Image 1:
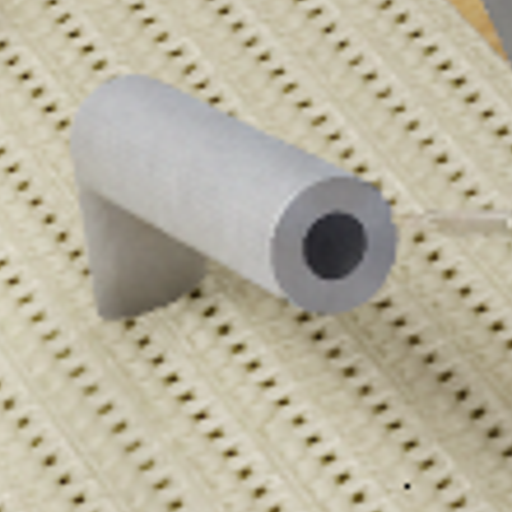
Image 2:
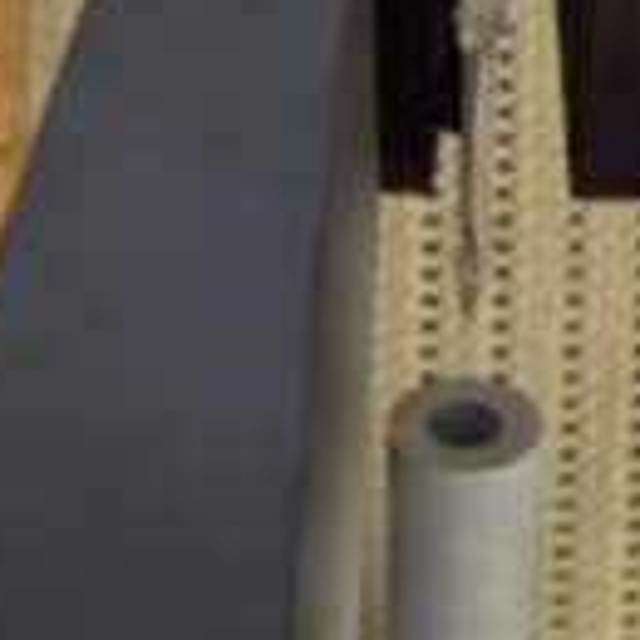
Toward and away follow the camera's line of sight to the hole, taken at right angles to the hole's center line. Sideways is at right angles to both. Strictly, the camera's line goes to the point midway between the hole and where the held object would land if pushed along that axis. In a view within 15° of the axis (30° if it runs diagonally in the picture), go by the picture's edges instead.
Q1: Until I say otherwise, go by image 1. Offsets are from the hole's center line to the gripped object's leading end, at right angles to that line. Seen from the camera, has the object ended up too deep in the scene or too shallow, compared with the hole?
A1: Too shallow
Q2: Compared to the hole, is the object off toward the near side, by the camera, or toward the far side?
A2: Toward the near side, 5.9 mm.
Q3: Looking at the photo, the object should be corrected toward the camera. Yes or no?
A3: No
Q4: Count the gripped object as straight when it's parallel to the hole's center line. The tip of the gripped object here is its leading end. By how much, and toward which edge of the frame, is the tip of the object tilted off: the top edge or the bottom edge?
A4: 8° toward the bottom edge
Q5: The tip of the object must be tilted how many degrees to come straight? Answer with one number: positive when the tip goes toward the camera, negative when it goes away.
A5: +9°
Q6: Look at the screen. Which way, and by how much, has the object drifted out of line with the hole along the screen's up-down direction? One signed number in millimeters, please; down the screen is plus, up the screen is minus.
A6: -5.6 mm
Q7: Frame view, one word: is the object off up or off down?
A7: up
